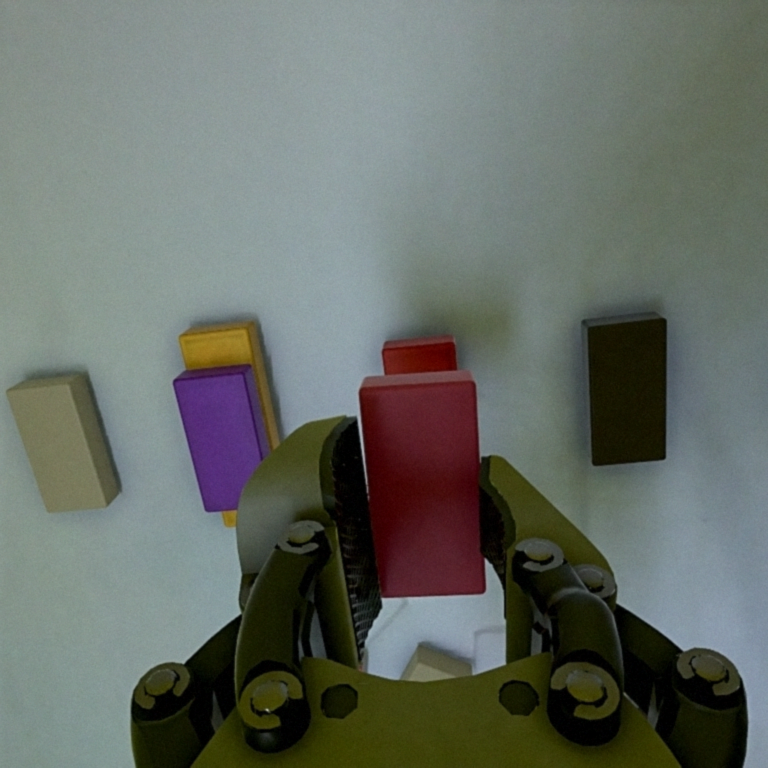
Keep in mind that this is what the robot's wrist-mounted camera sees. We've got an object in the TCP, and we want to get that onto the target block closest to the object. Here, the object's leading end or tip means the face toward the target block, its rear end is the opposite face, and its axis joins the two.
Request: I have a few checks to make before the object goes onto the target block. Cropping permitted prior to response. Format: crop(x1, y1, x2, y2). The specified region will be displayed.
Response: crop(150, 220, 590, 660)
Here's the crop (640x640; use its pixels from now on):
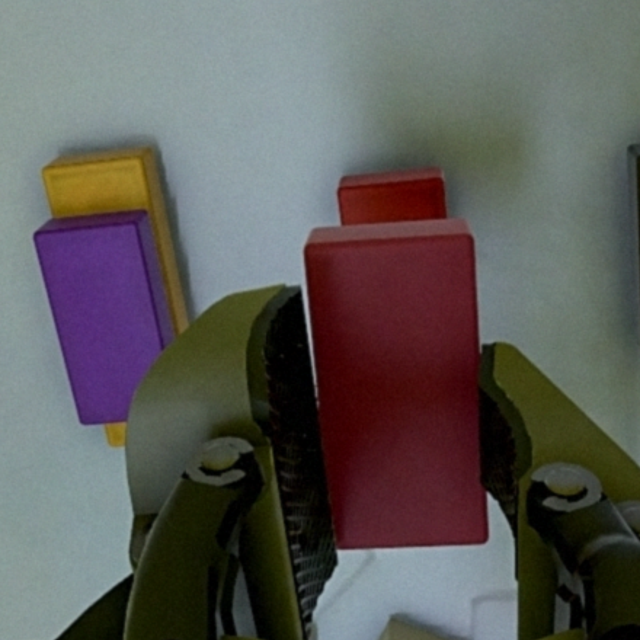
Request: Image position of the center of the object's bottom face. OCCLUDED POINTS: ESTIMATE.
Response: (399, 373)
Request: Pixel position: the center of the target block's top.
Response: (400, 285)
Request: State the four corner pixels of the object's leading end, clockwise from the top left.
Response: (308, 226), (469, 215), (484, 510), (336, 515)
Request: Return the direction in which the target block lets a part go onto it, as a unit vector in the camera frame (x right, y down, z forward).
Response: [0.07, -0.34, 0.94]
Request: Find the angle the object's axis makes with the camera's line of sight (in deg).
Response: 23°
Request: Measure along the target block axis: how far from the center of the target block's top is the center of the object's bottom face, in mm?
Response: 83.7 mm
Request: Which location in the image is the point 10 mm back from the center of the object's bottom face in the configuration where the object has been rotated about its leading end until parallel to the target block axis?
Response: (399, 399)
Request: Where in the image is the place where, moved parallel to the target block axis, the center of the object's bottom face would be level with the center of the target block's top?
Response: (402, 228)
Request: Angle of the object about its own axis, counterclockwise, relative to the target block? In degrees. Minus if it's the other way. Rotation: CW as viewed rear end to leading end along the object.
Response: -2
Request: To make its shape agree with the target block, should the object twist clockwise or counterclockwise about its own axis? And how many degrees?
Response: counterclockwise, 2°
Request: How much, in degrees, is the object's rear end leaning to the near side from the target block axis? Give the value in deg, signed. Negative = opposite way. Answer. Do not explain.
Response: 5
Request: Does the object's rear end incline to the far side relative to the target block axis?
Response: no
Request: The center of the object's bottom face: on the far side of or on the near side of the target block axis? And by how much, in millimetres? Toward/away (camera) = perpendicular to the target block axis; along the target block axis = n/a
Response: near side, 16.7 mm
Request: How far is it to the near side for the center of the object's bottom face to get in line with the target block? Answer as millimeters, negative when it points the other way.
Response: -16.7
